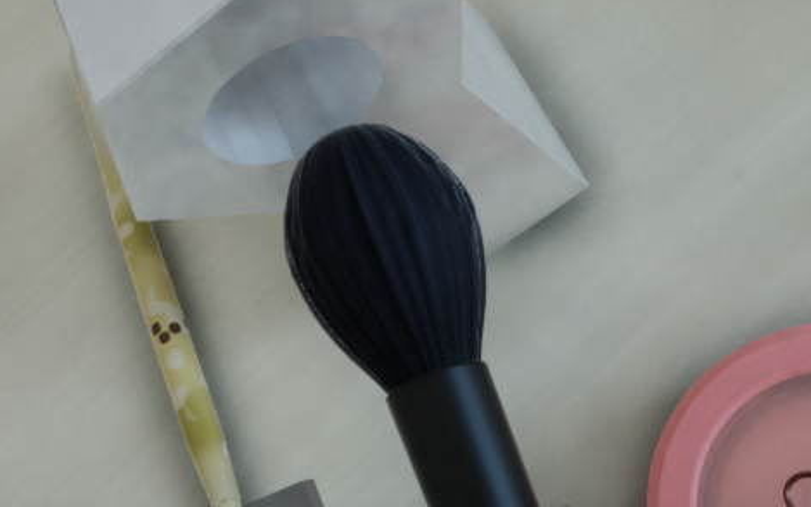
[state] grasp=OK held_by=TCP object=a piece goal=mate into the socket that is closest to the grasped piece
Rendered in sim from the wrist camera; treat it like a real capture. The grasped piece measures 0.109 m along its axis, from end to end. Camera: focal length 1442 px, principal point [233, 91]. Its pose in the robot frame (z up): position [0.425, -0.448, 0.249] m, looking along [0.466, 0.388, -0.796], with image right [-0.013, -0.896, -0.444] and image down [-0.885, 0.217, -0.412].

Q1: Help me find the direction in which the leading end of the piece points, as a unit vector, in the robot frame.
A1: [0.95, 0.24, 0.17]

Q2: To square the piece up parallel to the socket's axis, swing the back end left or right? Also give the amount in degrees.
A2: Right, 5°

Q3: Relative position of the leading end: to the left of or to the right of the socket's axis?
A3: Right

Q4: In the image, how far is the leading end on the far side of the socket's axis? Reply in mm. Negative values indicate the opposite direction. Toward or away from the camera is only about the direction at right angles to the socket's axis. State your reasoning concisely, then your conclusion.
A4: Leading end at [340, 134], socket at [294, 102]
Gap along the axis ≈ 4.8 mm
Pushed straight in, it lands at [328, 109]
Its miss has a component of 21.0 px to the far side
Scale that way ≈ 3.76 px/mm
Offset = 21.0 / 3.76 = 5.6 mm
Final answer: 5.6

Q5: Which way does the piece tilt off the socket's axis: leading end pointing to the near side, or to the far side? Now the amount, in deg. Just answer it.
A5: Near side, 11°

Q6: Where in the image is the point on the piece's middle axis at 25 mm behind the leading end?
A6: [401, 292]

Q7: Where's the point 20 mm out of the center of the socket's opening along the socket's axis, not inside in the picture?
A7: [348, 212]

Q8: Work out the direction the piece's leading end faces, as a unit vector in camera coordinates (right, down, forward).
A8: [-0.31, -0.86, 0.40]

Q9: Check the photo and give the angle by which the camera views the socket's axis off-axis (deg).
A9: 56°

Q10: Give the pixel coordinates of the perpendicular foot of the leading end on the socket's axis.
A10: [306, 128]

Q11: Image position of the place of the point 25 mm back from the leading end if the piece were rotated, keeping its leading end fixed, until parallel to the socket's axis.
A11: [411, 274]
